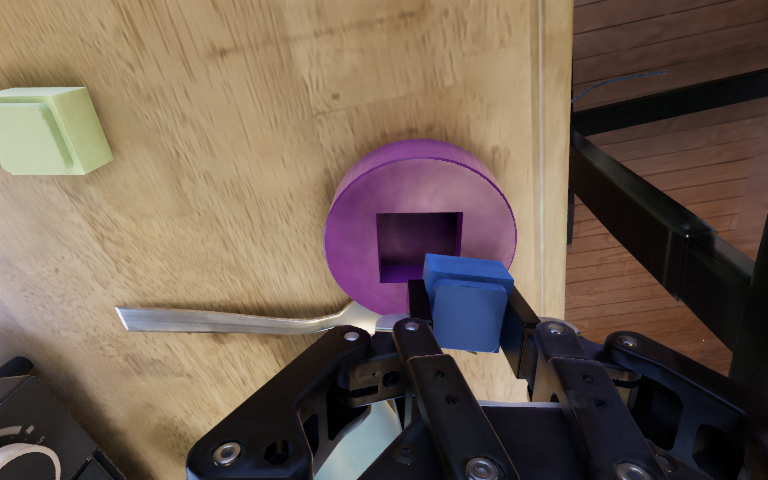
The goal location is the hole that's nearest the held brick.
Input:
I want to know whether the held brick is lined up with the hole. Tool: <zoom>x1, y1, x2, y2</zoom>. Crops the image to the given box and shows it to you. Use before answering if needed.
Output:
<zoom>300, 160, 560, 420</zoom>
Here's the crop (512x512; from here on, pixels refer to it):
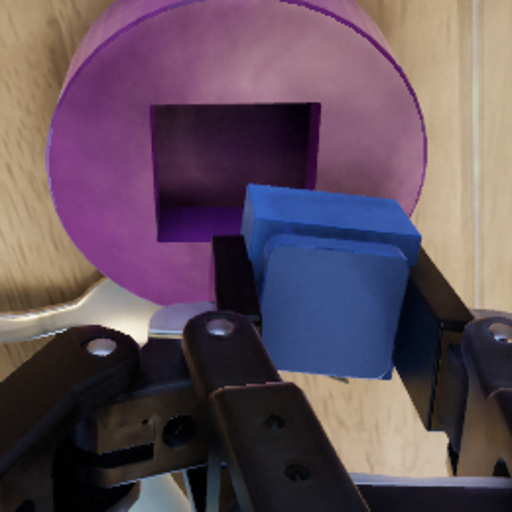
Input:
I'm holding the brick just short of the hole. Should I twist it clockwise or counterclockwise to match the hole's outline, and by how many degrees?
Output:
Counterclockwise, 7.6 degrees.
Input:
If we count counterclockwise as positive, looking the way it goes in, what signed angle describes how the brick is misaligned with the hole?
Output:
-7.6°
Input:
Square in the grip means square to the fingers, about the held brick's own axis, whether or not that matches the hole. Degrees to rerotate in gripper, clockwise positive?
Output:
-5.3°
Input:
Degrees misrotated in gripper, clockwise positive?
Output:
+5.3°
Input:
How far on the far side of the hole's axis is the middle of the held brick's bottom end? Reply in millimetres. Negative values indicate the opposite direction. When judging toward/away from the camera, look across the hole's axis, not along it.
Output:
17.0
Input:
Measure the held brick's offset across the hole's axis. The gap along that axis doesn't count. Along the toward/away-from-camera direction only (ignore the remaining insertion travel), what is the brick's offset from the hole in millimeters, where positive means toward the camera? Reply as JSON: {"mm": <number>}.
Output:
{"mm": -17.0}
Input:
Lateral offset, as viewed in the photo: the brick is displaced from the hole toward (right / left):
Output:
Right
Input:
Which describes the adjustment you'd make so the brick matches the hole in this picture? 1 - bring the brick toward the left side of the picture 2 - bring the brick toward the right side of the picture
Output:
1
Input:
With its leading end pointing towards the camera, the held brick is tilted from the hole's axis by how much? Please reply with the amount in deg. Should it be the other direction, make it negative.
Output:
-12.5
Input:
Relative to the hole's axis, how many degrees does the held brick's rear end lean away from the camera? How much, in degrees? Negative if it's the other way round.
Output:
-12.5
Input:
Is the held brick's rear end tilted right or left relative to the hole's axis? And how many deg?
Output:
right, 2.9°
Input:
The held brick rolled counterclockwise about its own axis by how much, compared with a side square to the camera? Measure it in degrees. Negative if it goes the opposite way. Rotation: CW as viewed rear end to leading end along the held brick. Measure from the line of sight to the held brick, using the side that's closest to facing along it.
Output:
-26.6
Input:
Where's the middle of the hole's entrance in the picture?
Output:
[234, 176]
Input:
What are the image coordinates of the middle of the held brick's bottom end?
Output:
[310, 259]
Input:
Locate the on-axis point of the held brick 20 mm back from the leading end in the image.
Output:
[326, 304]
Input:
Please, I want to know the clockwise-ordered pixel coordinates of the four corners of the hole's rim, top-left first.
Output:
[149, 105], [321, 101], [312, 241], [157, 243]
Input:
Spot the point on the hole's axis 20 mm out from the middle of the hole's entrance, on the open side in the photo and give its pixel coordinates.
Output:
[239, 229]
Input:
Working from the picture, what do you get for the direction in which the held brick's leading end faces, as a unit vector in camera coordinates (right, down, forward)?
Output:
[0.02, -0.31, 0.95]
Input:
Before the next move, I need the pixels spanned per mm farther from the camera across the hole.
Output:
3.8
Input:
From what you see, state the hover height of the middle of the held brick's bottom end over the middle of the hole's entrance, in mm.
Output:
11.1 mm
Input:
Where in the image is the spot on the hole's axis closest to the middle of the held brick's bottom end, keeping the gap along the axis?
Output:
[237, 204]
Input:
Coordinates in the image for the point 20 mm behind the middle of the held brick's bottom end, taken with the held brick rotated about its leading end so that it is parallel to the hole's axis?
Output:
[323, 323]
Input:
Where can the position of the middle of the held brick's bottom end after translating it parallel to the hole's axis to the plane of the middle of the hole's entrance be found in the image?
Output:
[304, 229]
